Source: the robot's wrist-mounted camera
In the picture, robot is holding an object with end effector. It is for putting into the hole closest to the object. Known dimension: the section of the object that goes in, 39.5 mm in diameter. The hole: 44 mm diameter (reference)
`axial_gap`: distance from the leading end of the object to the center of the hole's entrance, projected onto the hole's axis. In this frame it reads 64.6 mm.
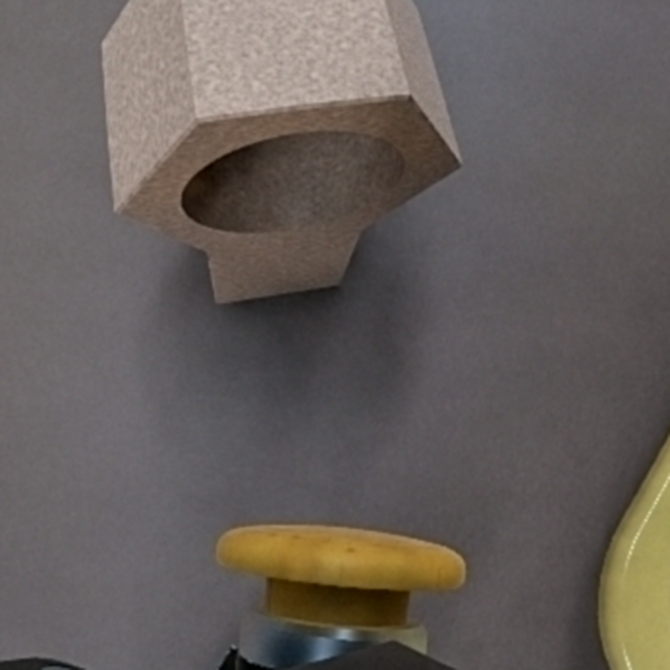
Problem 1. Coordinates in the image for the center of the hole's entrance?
[293, 187]
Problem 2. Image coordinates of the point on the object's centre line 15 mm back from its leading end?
[335, 620]
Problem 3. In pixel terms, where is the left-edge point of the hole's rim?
[182, 209]
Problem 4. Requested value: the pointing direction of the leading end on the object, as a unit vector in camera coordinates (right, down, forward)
[0.09, -0.97, 0.22]
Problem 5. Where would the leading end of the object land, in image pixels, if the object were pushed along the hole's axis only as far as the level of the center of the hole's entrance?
[273, 159]
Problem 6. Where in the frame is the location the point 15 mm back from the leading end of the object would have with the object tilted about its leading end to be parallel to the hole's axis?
[362, 619]
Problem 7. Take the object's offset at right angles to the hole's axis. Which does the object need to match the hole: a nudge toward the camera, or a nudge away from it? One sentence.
It needs a nudge away from the camera.
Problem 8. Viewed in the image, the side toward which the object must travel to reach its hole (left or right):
Right
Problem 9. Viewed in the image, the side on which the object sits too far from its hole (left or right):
Left
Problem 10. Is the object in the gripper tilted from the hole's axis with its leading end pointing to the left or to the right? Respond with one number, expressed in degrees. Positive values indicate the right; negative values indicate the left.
17
